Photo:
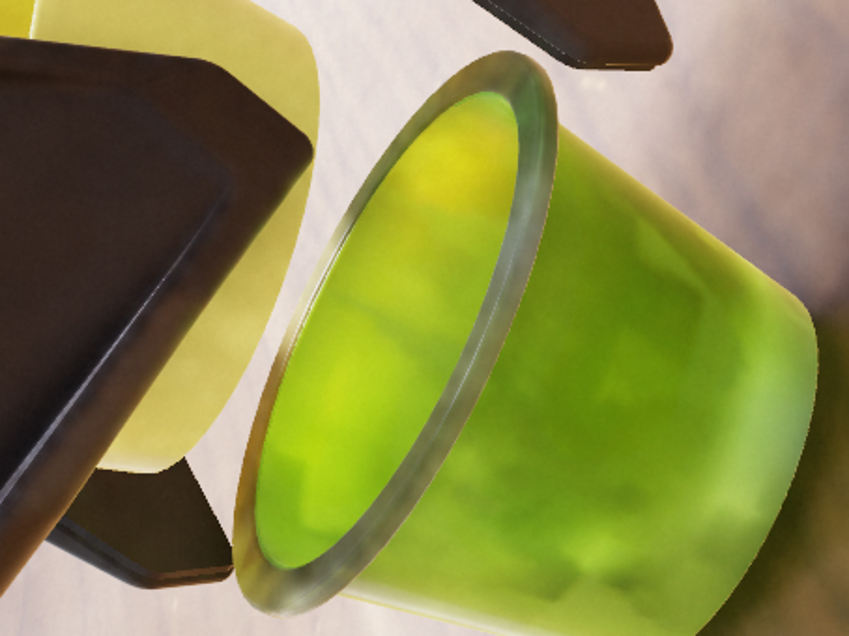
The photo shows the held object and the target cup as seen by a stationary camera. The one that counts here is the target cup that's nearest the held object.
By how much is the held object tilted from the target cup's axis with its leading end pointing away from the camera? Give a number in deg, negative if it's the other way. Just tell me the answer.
+3
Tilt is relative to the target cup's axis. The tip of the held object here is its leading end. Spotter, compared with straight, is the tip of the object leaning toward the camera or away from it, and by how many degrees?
Away from the camera, 3°
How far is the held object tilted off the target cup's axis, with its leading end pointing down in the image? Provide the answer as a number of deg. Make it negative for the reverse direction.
-6
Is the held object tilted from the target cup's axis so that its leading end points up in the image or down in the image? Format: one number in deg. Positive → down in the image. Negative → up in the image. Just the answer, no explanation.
-6
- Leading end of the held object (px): (215, 248)
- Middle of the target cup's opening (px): (379, 326)
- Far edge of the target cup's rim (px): (313, 295)
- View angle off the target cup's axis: 73 degrees
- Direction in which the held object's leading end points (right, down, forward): [0.87, 0.30, 0.38]
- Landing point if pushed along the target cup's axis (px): (378, 324)
